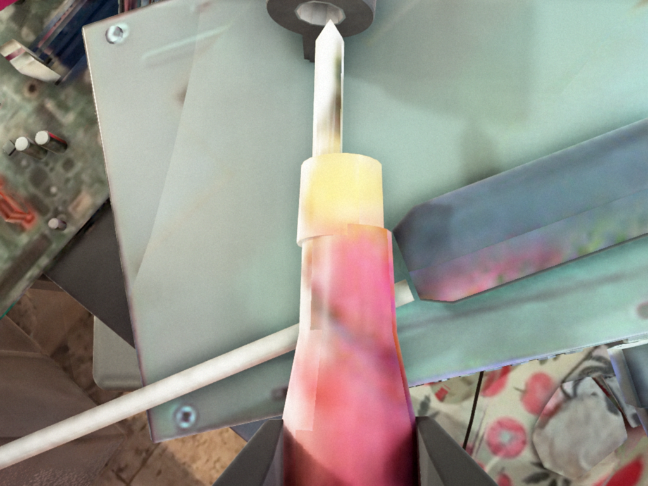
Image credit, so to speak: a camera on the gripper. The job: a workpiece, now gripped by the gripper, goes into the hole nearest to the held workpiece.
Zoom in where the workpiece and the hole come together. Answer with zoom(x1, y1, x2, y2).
zoom(220, 0, 450, 230)
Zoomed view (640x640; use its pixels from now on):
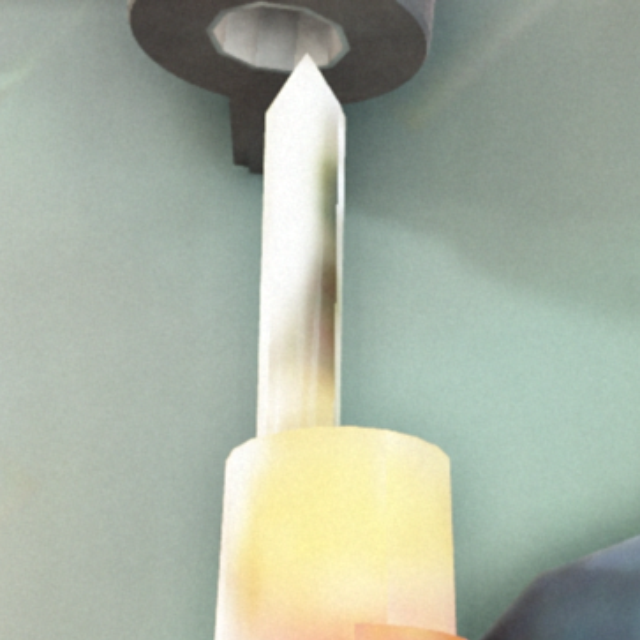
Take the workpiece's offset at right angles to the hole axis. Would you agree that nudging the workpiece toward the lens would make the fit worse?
Yes
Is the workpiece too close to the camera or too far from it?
Too close
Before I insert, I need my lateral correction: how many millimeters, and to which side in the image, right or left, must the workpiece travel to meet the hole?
2.2 mm, left
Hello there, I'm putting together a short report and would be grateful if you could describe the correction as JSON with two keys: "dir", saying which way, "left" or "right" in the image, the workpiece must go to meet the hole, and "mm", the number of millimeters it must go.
{"dir": "left", "mm": 2.2}
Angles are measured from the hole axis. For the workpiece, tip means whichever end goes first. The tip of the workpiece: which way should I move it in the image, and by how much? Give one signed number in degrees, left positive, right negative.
-4°
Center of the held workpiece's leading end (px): [307, 52]
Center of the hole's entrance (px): [278, 39]
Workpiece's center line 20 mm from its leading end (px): [301, 312]
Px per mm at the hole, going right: 13.7
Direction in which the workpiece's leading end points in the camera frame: [0.02, -0.98, 0.22]
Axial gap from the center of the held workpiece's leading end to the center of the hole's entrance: 1.9 mm
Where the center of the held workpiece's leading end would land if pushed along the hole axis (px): [309, 27]
